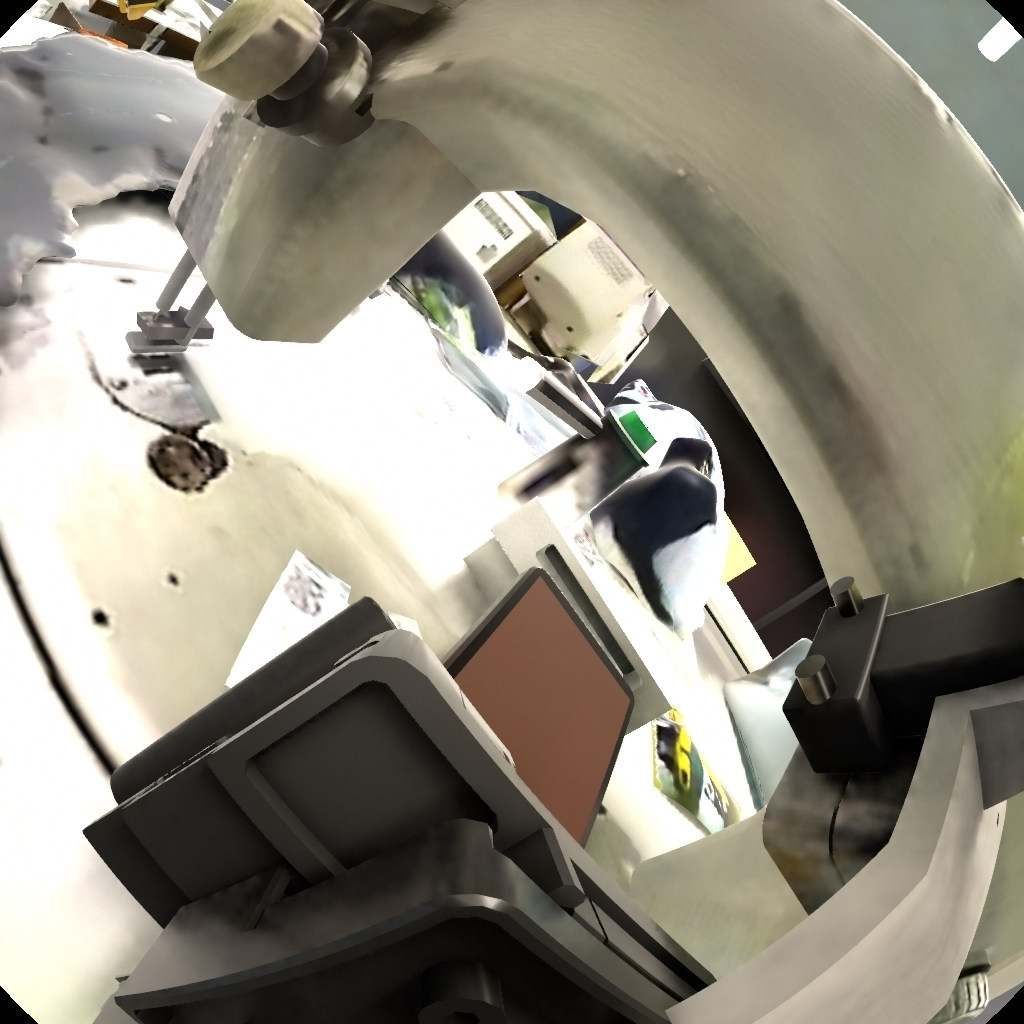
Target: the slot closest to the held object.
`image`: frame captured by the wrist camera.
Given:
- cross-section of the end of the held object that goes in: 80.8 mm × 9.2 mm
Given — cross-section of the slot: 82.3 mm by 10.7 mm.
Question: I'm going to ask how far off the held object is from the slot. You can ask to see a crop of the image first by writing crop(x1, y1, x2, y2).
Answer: crop(390, 450, 780, 840)
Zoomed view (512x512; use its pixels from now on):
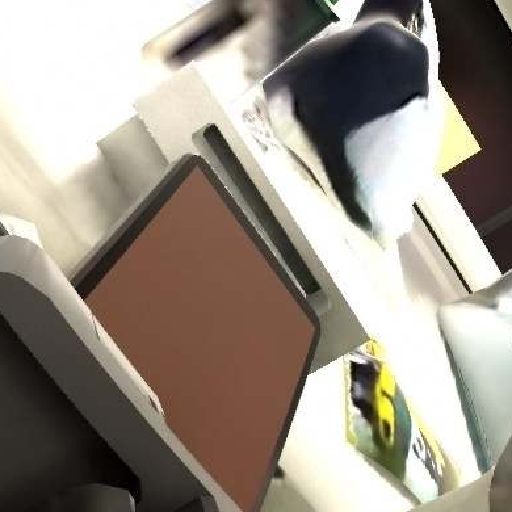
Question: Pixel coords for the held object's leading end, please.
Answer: [254, 243]
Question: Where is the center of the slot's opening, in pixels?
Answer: [262, 223]
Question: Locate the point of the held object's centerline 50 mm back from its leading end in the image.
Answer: [205, 336]
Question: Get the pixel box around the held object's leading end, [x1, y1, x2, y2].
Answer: [182, 151, 321, 325]
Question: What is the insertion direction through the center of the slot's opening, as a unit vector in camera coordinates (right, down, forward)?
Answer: [0.21, 0.03, 0.98]
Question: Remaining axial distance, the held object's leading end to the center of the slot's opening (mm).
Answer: Unclear when looking along the axis: probably 0 to 22 mm. A side view would help.
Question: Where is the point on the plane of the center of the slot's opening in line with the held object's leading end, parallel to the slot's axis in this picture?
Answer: [257, 235]
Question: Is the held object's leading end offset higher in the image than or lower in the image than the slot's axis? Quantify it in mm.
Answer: lower, 4 mm
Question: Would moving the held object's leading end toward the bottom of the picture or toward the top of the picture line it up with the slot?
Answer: up
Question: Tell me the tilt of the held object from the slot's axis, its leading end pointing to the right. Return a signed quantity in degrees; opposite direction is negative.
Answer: 12
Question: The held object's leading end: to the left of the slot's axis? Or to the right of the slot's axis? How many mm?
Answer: left, 2 mm
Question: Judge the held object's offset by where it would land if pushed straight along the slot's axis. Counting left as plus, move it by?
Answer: -2 mm
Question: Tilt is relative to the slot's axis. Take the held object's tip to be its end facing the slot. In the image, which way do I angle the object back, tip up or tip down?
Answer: Tip down
